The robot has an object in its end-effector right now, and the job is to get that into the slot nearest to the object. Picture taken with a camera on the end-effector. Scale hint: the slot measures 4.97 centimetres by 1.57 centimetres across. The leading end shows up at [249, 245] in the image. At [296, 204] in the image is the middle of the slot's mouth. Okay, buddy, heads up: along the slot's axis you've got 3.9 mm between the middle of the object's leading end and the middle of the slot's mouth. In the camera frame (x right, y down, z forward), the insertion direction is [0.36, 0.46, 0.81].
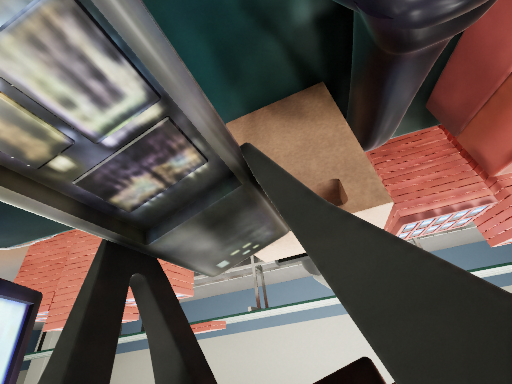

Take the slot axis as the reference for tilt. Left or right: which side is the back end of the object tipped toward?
Left
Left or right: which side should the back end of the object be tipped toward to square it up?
Right
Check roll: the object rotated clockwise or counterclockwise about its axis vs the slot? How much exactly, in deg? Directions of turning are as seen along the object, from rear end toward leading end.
Counterclockwise, 15.7°
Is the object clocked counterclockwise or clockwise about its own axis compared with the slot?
Counterclockwise
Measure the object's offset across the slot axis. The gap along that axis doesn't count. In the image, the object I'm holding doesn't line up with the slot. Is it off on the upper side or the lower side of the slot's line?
lower
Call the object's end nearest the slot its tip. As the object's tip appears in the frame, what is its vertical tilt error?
Tip tilted down
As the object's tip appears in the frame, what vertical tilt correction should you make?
Tip tilted up
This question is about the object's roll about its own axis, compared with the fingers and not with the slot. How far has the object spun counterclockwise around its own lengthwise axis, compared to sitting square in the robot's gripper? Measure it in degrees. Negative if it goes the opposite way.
-0.1
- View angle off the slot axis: 27.4°
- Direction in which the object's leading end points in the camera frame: [0.39, 0.51, 0.76]
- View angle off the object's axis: 31.5°
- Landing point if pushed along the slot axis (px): [252, 247]
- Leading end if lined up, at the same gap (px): [294, 201]
